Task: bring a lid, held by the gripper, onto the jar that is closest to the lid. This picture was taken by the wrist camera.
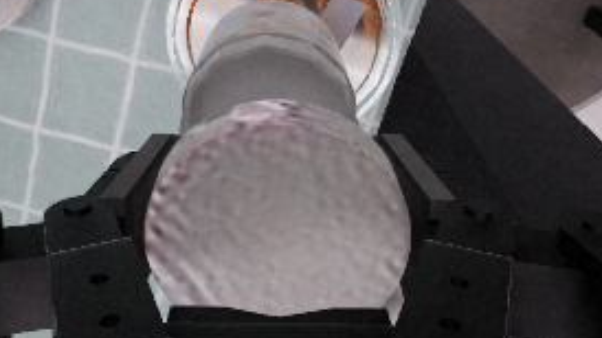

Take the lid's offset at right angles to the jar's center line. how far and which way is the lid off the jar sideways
2 mm right
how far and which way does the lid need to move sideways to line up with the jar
2 mm left
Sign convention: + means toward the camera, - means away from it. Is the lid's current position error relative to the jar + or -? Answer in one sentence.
The error is -.
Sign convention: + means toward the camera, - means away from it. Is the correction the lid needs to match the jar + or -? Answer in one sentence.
The correction is +.
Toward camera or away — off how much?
3 mm away from the camera.
